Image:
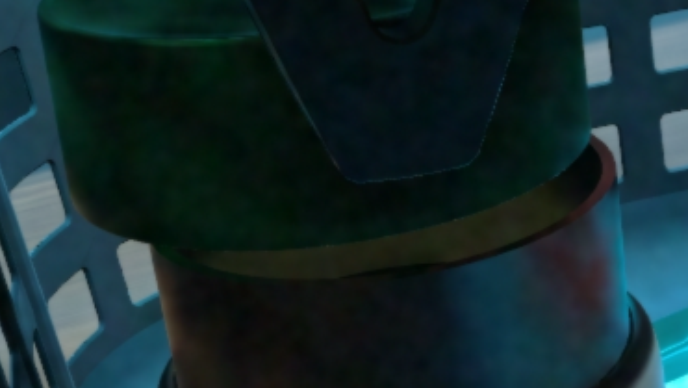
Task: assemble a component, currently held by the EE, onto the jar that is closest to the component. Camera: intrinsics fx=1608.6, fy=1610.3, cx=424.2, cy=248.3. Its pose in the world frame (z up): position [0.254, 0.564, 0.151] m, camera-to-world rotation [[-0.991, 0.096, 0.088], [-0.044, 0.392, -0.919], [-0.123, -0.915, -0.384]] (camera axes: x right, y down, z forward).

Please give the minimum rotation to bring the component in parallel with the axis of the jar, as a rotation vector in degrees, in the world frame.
[0, 1, 0]
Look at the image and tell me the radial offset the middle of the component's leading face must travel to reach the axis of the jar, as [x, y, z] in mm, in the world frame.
[-6.4, 6.5, 0.0]
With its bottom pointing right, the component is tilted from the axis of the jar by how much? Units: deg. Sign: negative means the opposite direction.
-1
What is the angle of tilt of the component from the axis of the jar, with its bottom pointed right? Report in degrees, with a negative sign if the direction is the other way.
-1
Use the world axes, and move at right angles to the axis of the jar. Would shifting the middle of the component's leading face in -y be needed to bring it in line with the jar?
No
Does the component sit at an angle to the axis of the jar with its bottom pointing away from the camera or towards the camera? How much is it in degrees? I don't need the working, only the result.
0°
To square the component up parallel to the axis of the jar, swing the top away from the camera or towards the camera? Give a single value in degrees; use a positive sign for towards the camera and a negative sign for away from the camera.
0
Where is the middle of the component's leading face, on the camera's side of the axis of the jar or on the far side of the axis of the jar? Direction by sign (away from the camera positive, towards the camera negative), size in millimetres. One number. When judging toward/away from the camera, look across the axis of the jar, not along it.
7.3
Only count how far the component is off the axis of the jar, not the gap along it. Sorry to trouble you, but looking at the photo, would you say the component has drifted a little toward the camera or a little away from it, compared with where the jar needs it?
away
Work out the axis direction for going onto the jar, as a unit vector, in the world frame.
[0.00, 0.00, -1.00]
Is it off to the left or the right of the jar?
left
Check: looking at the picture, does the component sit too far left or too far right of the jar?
Too far left
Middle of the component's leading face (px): (331, 149)
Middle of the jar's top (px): (380, 186)
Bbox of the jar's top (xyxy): [146, 109, 617, 286]
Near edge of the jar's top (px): (397, 279)
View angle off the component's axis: 72°
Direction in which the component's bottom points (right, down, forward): [0.11, 0.92, 0.38]
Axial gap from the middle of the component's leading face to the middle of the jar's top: 3.2 mm
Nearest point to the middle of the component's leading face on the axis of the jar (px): (376, 162)
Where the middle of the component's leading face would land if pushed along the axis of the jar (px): (334, 173)
